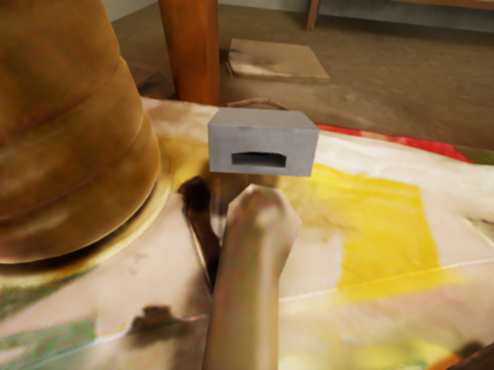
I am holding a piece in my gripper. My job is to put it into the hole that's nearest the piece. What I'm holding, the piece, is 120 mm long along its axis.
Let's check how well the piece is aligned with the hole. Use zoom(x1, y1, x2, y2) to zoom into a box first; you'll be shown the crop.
zoom(140, 70, 420, 350)
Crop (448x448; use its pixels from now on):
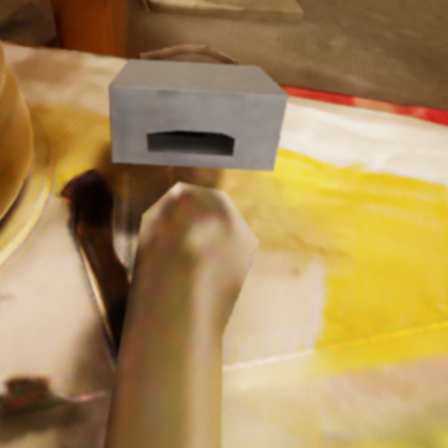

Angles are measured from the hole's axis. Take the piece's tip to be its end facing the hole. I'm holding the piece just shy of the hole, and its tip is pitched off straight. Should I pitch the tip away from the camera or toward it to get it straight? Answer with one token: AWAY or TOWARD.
AWAY

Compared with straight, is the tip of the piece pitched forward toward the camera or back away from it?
The tip is pitched forward toward the camera.

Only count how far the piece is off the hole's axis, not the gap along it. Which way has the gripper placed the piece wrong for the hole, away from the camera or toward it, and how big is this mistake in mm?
Toward the camera, 0.8 mm.

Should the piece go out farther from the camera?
Yes

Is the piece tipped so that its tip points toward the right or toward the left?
Its tip points toward the right.

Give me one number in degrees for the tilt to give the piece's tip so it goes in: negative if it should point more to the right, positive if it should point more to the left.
+4°

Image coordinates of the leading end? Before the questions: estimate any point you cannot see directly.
(198, 188)

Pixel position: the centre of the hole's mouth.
(190, 142)

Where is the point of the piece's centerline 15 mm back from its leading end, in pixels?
(196, 269)

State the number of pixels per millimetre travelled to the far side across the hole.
4.3

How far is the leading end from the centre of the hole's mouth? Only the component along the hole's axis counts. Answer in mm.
22.5 mm

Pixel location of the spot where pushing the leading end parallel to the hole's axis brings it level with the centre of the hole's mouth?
(194, 139)
